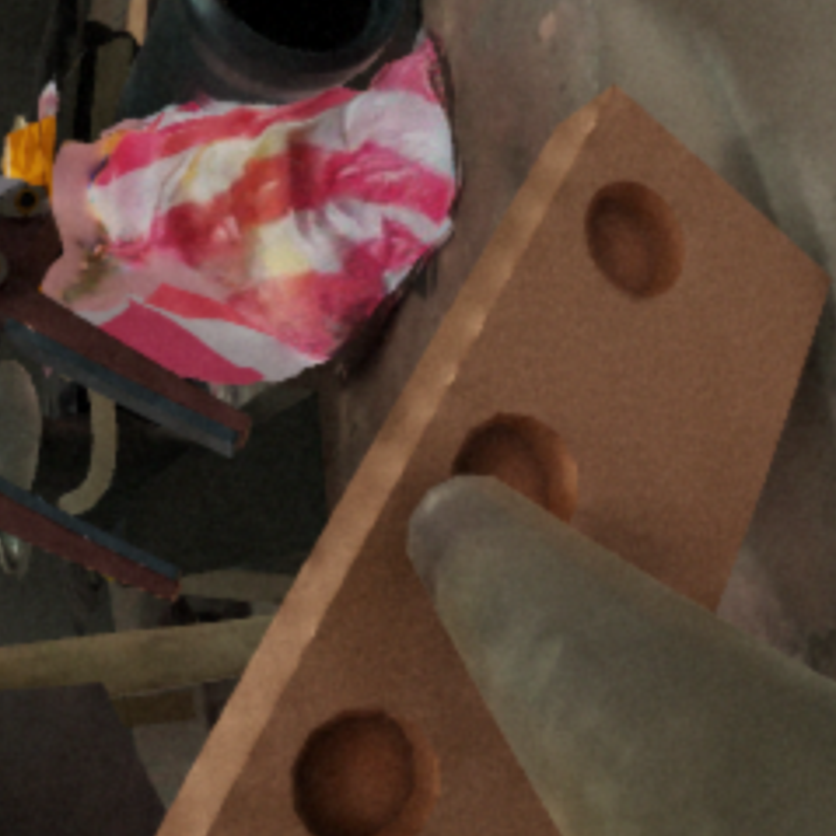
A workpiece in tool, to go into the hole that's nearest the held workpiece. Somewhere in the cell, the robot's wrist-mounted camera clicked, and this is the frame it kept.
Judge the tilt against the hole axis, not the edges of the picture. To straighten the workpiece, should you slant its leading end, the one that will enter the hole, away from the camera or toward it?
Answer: toward
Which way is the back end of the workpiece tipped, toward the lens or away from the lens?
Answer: Toward the lens
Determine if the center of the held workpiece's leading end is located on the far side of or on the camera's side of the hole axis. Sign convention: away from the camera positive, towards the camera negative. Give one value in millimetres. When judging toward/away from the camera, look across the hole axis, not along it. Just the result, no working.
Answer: -17.9
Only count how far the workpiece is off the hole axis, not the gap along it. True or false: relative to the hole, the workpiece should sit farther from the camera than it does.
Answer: True
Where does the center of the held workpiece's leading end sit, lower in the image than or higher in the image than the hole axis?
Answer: lower
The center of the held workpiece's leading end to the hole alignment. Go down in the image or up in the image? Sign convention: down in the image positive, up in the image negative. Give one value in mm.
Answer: -9.9
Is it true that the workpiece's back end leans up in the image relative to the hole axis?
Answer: no
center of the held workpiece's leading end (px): x=470, y=535
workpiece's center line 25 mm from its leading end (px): x=493, y=565
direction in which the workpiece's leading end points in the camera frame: [-0.27, 0.06, 0.96]
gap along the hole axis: 8.4 mm
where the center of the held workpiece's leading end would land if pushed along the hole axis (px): x=453, y=537
